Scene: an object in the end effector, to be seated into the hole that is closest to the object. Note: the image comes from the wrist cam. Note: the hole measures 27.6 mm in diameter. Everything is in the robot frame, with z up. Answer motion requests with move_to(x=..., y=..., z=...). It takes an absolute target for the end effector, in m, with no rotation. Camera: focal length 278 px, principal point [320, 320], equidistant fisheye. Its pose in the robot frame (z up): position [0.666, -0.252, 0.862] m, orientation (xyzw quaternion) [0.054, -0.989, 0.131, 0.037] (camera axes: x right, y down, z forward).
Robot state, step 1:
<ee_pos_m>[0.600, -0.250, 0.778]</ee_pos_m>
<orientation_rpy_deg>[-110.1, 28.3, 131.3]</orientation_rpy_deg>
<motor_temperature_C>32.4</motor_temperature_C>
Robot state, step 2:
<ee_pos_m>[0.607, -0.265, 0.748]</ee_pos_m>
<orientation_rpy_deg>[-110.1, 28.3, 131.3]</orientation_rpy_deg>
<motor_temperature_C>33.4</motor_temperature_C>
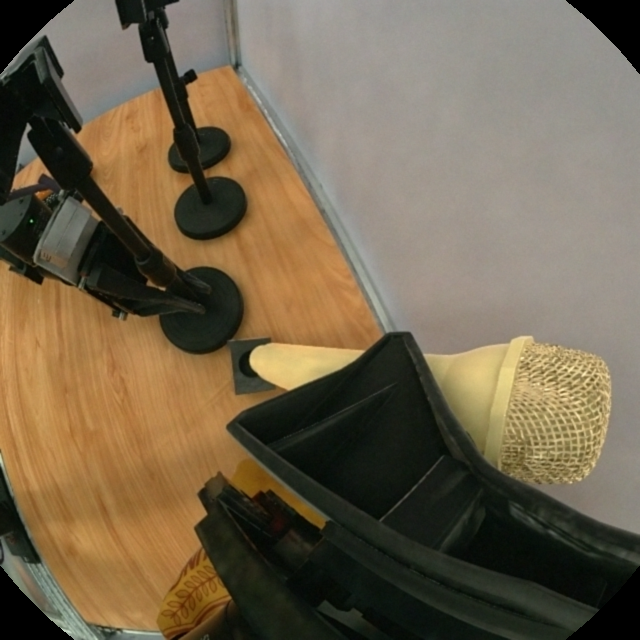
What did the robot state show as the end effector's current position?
[0.607, -0.265, 0.748]
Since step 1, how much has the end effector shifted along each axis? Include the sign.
[0.007, -0.015, -0.030]
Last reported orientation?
[-110.1, 28.3, 131.3]
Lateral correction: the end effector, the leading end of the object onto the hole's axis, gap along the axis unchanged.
move_to(x=0.609, y=-0.257, z=0.747)
